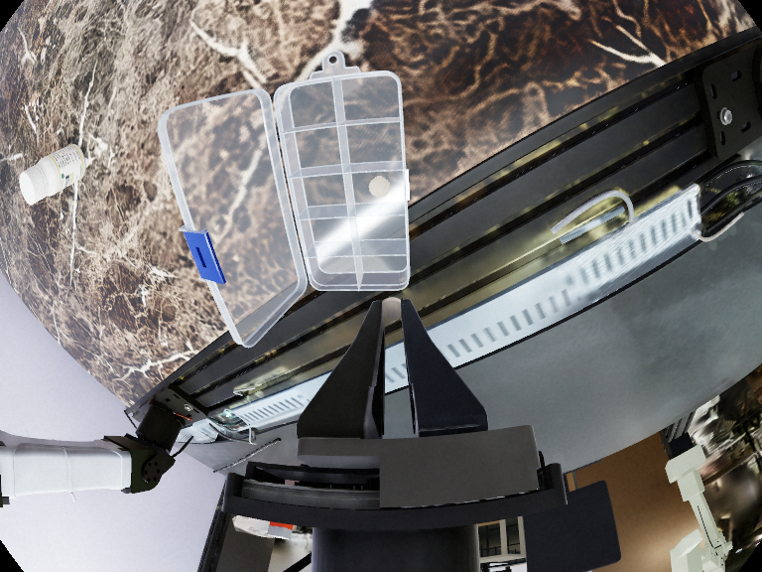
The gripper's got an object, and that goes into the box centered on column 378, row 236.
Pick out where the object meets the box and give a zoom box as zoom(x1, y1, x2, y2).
zoom(280, 190, 450, 360)
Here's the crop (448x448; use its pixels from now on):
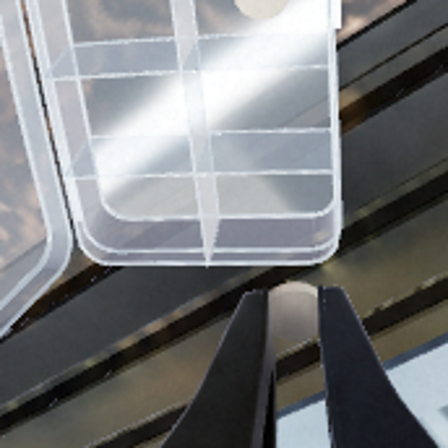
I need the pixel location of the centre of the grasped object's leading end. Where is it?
(294,303)
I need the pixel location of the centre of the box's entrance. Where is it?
(259,122)
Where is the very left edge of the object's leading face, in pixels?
(262,300)
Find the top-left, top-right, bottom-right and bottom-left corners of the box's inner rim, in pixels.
(183,73), (328,67), (333,169), (196,173)
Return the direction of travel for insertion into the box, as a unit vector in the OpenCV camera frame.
[0.09, -0.59, 0.80]
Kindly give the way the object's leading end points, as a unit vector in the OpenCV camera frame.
[0.00, -0.59, 0.81]
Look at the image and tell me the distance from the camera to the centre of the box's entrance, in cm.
17.5 cm
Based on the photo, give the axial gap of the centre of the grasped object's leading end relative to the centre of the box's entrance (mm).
36 mm
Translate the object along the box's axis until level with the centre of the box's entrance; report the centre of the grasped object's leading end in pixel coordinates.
(304,198)
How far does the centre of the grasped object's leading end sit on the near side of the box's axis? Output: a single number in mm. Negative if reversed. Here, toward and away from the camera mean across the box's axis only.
-17
